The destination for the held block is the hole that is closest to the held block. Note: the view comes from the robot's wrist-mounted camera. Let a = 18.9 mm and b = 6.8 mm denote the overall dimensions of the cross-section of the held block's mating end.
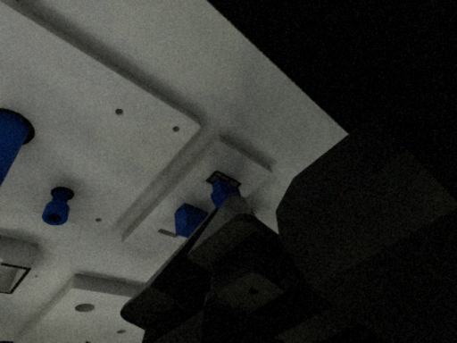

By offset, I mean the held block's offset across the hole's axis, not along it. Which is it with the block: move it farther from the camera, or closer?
Move it farther from the camera, 2.5 mm.
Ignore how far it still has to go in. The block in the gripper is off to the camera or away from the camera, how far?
To the camera, 2.5 mm.
